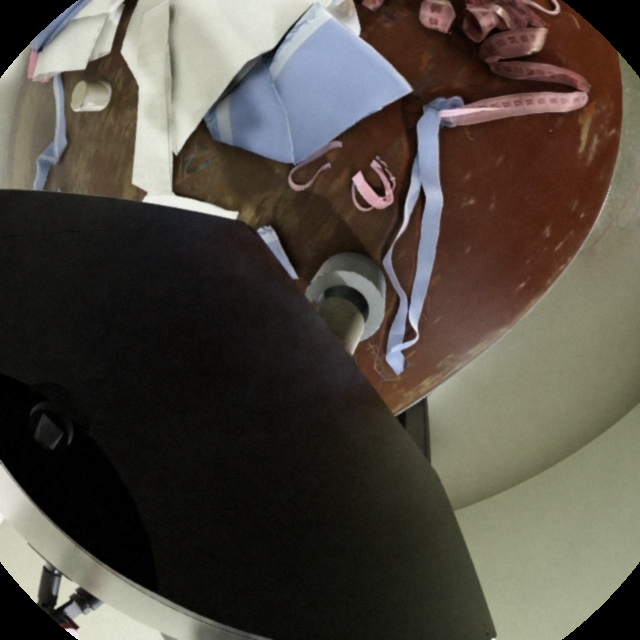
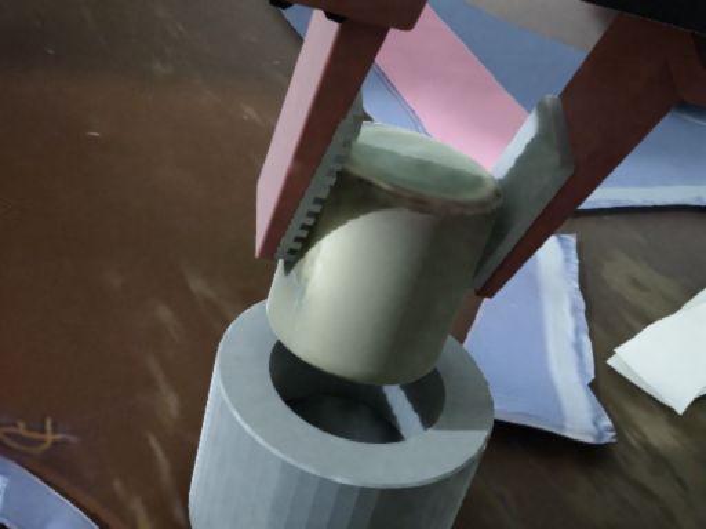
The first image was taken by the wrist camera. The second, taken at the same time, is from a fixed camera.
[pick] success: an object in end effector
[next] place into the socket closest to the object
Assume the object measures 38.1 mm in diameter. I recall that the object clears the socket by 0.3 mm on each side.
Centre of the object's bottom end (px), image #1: x=338, y=320
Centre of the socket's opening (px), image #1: x=342, y=309
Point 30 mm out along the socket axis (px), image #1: x=335, y=331
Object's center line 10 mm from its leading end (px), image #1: x=334, y=327
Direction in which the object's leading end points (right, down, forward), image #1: [0.36, -0.48, 0.80]
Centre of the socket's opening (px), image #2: x=358, y=376
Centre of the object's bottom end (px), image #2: x=351, y=333
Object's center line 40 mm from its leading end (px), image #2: x=411, y=165
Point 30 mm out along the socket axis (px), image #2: x=392, y=265
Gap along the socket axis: 8.6 mm
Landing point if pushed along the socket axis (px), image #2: x=342, y=362
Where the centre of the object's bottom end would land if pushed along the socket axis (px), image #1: x=340, y=314
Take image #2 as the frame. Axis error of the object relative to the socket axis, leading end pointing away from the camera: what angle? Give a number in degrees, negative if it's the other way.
-8
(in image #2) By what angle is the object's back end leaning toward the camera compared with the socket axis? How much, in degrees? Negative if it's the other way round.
-8
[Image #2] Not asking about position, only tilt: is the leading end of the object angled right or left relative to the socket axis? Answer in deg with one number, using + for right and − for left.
-3
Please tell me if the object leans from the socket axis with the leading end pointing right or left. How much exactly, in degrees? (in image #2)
Left, 3°
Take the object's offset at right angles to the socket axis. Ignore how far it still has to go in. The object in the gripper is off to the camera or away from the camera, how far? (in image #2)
Away from the camera, 2.9 mm.
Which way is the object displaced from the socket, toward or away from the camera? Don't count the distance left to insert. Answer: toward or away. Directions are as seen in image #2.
away
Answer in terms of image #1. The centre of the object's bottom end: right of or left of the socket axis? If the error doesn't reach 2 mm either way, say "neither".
neither
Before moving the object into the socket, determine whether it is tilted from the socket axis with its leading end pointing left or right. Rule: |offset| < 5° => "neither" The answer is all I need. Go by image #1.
Right
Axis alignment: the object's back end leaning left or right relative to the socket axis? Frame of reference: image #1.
Left
